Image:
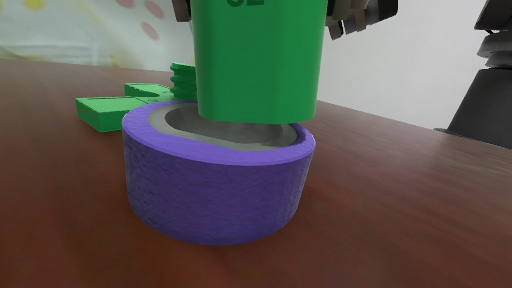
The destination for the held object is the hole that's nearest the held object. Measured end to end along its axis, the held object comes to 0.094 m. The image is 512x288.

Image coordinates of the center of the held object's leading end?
(256, 111)
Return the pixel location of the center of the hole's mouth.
(227, 120)
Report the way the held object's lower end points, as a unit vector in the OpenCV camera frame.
[-0.02, 0.94, 0.33]
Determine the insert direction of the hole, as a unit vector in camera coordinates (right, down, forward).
[-0.16, 0.92, 0.37]
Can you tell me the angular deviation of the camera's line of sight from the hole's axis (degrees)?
73.6°
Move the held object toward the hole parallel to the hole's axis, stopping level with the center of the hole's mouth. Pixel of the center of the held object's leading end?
(254, 125)
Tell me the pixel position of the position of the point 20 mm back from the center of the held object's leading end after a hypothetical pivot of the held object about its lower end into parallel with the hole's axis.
(266, 53)
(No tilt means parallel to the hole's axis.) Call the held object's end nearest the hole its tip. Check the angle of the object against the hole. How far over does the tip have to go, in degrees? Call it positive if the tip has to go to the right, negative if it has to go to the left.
-8.4°
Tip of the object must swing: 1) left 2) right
1
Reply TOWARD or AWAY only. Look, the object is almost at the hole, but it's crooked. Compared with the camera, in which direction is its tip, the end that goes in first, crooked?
TOWARD
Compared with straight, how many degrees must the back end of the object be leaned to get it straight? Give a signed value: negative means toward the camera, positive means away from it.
-3.1°
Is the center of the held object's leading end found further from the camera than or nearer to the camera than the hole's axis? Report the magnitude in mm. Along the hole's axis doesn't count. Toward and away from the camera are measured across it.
Nearer, 1.1 mm
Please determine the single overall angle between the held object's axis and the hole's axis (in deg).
8.9°
